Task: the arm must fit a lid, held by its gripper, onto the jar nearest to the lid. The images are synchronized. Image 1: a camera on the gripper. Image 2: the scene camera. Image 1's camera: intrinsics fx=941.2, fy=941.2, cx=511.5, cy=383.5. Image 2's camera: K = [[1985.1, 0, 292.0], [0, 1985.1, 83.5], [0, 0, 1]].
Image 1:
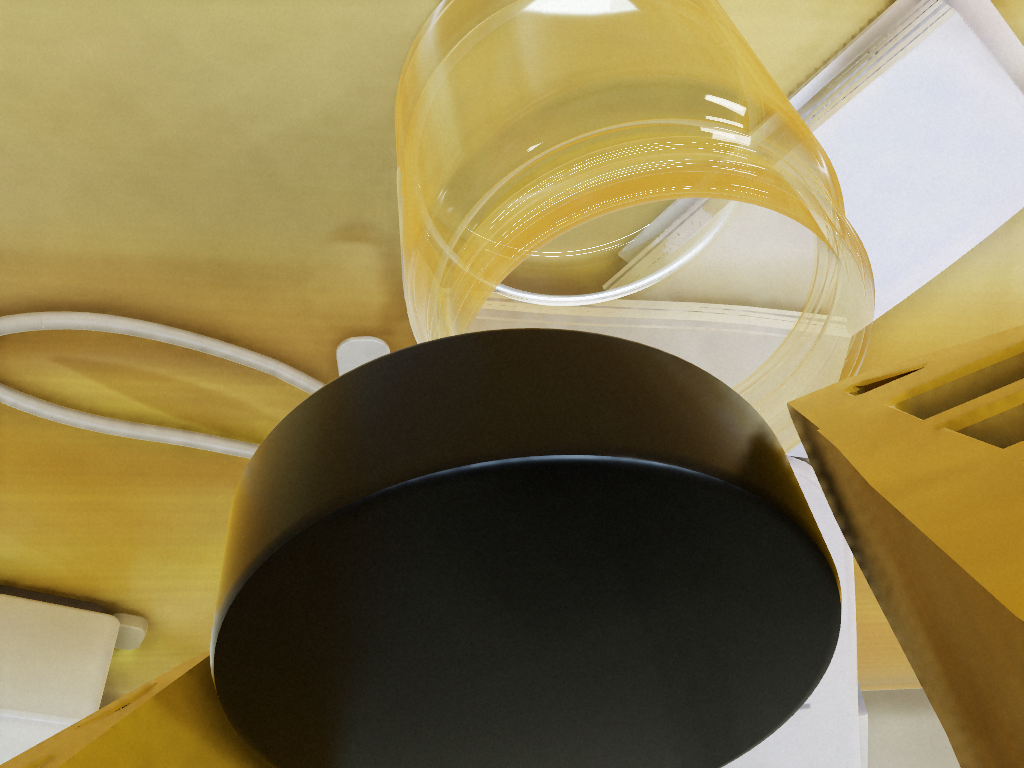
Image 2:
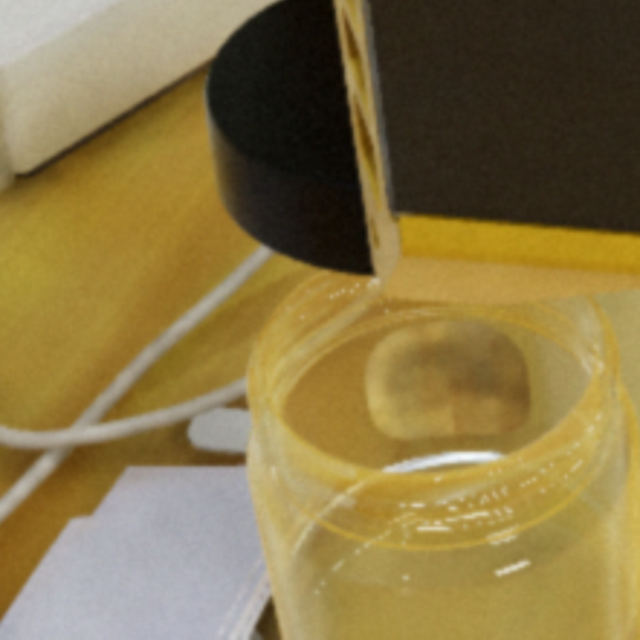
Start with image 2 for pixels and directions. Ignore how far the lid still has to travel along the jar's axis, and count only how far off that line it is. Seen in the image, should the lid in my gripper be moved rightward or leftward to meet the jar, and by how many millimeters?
Leftward, 1.4 mm

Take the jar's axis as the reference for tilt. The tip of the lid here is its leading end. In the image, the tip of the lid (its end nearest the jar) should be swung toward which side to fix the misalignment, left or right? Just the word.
right

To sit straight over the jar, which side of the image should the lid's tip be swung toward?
Right

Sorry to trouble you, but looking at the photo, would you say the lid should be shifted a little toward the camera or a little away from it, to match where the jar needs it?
toward

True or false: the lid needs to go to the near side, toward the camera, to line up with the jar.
True
